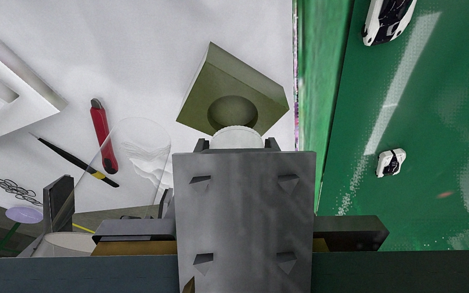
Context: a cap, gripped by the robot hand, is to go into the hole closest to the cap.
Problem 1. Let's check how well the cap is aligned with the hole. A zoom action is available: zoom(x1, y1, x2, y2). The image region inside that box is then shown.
zoom(170, 60, 300, 190)
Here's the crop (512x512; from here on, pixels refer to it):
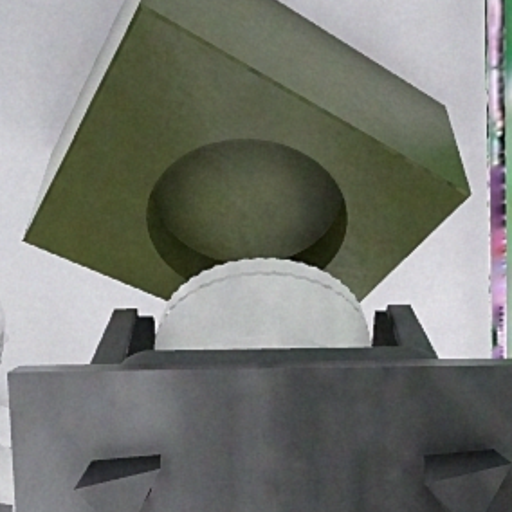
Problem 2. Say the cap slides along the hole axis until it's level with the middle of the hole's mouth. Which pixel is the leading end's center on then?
(262, 228)
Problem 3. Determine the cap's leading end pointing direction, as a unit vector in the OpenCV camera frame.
[-0.01, -0.74, 0.67]
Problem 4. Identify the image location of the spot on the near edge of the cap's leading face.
(264, 257)
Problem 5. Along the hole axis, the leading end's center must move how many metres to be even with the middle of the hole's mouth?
0.031 m
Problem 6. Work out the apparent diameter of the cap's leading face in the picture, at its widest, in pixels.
208 px
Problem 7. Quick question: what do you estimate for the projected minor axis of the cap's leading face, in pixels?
142 px
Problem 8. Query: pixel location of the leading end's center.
(262, 335)
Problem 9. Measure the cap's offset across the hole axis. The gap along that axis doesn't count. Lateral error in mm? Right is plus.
3 mm
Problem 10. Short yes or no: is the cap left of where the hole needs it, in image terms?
No
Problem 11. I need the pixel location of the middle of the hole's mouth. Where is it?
(246, 225)
